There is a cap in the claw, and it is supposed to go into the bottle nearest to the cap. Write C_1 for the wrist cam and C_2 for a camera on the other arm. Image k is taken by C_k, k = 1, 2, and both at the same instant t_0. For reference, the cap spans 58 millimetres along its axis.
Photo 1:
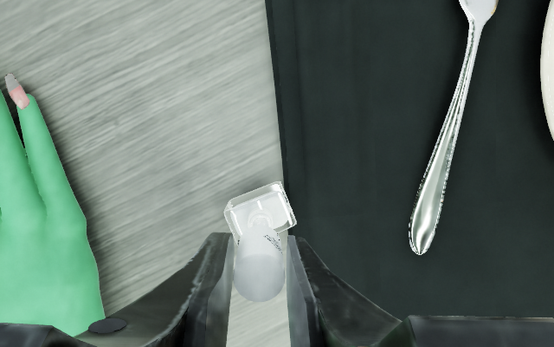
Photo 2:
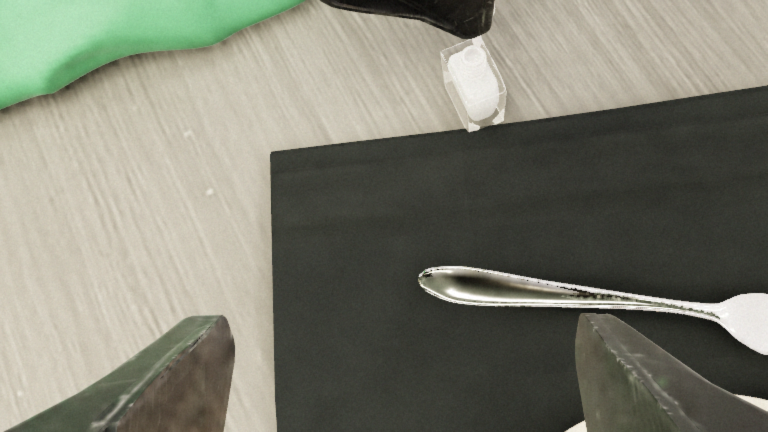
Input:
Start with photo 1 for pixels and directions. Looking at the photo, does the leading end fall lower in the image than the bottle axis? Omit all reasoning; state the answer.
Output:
no
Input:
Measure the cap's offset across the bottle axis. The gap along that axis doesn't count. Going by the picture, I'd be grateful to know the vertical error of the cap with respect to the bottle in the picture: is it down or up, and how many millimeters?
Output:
Up, 2 mm
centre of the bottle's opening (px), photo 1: [260, 225]
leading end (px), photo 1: [260, 224]
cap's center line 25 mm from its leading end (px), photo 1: [260, 243]
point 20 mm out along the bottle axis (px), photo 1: [260, 237]
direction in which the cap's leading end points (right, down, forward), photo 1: [-0.03, -0.15, 0.99]
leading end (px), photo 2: [477, 46]
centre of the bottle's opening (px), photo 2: [472, 55]
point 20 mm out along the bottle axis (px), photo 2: [472, 30]
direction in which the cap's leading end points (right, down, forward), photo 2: [0.13, 0.35, 0.93]
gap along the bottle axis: 7 mm
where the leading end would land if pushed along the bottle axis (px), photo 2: [477, 54]
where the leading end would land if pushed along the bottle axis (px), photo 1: [260, 220]
